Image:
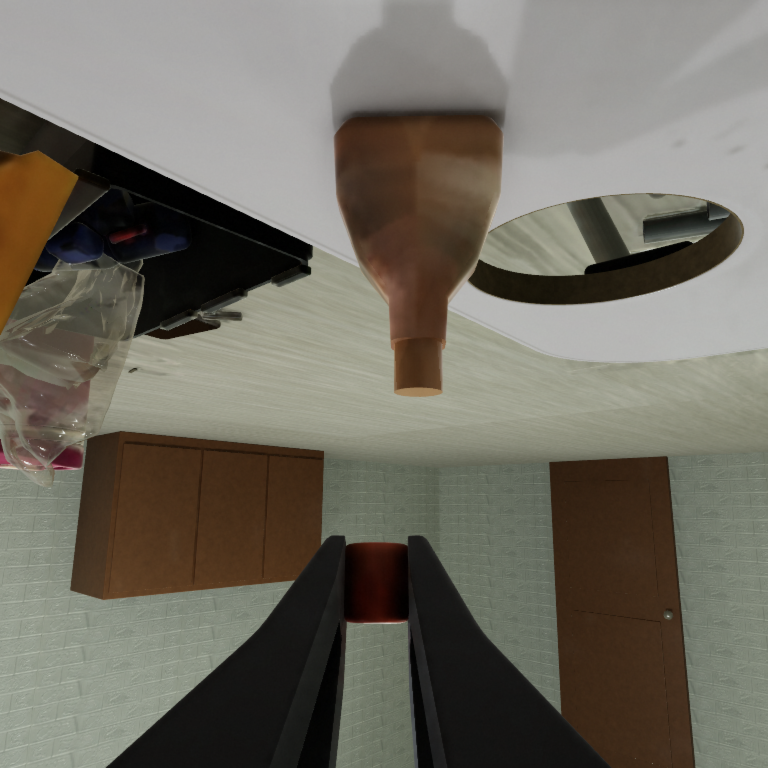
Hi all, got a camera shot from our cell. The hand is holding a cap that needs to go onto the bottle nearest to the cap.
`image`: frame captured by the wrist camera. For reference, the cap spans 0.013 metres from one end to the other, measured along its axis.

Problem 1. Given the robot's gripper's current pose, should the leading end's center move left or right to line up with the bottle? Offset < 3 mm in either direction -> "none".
Right

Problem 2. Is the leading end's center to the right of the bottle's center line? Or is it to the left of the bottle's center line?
Left

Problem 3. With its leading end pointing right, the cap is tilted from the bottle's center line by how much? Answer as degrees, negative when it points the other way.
-0.6

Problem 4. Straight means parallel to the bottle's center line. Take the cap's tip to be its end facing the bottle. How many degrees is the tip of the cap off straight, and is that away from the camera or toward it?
8.7°, away from the camera

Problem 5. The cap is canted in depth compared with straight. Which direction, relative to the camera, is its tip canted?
Away from the camera

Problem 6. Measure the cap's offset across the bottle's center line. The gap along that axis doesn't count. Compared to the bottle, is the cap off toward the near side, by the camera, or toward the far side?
Toward the far side, 2.8 mm.

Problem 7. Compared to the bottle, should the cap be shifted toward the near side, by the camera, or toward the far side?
Toward the near side, 2.8 mm.

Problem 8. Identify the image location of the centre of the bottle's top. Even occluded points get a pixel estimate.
(418, 392)

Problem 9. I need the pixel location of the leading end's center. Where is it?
(376, 544)

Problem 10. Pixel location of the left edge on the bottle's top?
(393, 392)

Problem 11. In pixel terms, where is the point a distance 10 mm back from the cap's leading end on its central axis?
(376, 602)

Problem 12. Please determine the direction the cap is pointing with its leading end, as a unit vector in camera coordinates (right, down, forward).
[0.00, -0.94, 0.35]

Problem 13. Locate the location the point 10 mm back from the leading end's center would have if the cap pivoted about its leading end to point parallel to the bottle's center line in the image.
(376, 601)

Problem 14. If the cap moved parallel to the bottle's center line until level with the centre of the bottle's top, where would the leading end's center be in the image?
(378, 394)
